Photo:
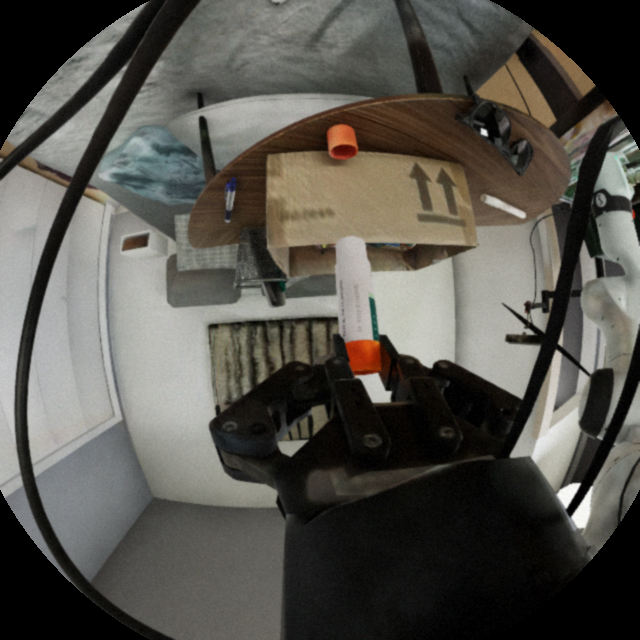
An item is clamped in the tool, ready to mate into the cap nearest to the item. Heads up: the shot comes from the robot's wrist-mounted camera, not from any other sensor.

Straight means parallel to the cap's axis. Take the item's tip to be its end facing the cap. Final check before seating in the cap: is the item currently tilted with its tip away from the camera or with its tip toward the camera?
It is tilted with its tip 22° away from the camera.

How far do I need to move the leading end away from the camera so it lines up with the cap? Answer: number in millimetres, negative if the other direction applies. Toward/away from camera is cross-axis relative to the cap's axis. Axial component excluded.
4.2

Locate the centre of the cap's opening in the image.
[343, 151]

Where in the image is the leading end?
[350, 245]

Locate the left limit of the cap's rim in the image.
[330, 153]

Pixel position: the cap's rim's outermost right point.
[356, 150]

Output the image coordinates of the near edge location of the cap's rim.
[342, 144]

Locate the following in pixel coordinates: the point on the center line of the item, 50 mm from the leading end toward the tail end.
[356, 303]

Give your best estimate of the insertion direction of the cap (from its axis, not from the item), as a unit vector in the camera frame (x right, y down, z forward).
[-0.08, -1.00, -0.04]

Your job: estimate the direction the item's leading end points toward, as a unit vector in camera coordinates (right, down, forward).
[-0.03, -0.94, 0.34]

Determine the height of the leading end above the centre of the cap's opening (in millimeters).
92.4 mm

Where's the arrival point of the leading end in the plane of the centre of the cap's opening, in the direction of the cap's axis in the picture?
[339, 149]

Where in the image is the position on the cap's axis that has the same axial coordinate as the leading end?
[355, 246]
